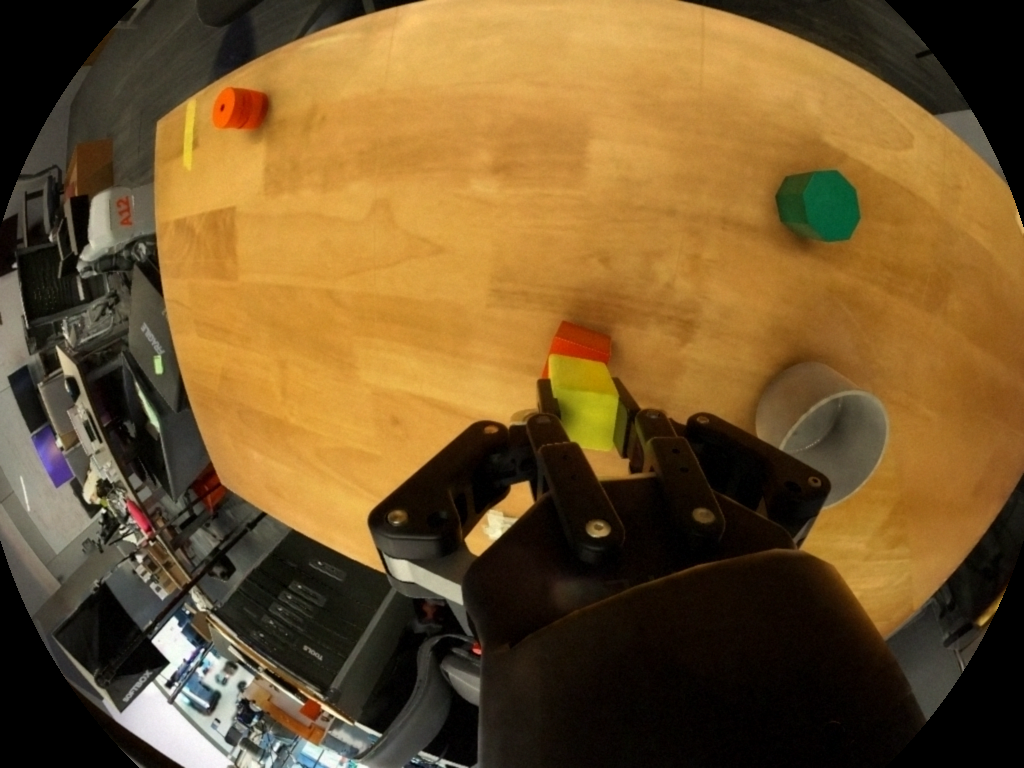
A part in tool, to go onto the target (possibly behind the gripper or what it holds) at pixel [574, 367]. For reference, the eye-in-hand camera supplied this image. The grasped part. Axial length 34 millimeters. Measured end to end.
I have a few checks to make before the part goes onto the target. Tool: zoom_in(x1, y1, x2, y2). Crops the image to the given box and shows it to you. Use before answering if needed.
zoom_in(510, 310, 680, 480)
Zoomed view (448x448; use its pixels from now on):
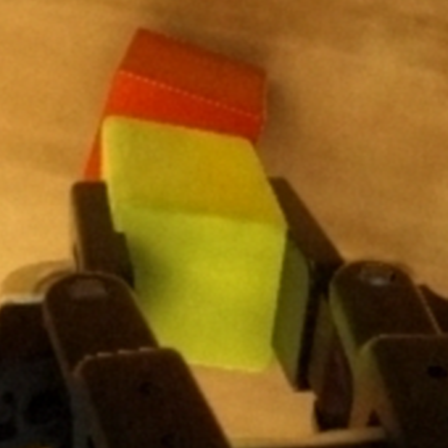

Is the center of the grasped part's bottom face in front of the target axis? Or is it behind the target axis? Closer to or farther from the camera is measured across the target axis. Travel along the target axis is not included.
in front

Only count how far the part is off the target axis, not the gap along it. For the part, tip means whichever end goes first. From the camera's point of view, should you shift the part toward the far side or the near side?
The far side
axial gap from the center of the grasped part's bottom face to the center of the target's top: 23.3 mm
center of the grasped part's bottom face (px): (174, 194)
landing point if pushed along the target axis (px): (186, 147)

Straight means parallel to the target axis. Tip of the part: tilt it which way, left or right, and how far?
14° to the right

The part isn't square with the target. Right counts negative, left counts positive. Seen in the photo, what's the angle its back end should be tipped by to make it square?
14°
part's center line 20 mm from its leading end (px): (189, 248)
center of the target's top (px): (170, 151)
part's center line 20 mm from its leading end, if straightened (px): (161, 243)
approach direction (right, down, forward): [0.26, -0.42, 0.87]
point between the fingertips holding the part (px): (177, 227)
